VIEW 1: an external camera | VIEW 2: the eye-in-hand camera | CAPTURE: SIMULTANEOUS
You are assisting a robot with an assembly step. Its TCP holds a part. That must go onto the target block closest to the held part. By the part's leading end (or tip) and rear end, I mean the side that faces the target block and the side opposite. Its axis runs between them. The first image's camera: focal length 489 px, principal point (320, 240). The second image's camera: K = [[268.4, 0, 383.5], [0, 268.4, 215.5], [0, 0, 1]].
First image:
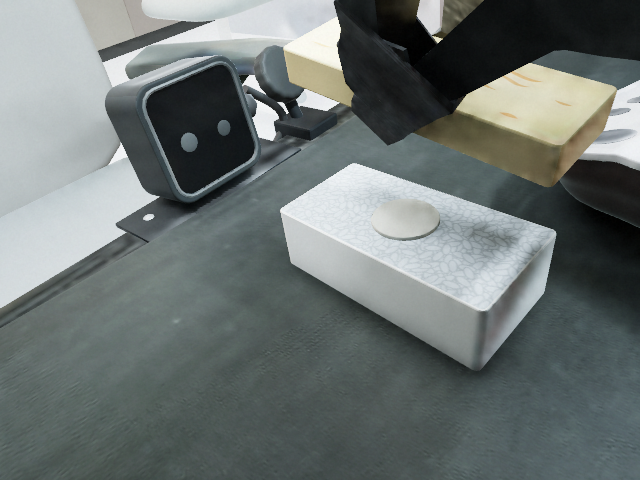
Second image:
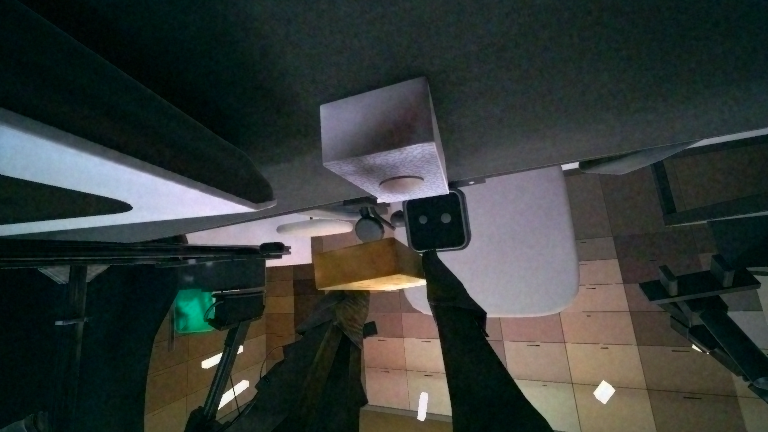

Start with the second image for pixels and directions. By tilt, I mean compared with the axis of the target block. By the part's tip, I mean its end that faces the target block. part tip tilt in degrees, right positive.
-4

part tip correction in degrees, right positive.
4

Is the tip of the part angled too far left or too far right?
Too far left

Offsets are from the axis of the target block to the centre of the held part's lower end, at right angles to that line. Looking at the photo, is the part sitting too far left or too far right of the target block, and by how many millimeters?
Too far left, 8.1 mm

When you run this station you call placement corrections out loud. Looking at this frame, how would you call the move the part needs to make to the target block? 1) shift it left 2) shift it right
2

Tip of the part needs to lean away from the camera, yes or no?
No

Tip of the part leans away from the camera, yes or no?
Yes

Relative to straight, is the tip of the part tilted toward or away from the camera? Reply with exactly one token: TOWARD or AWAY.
AWAY
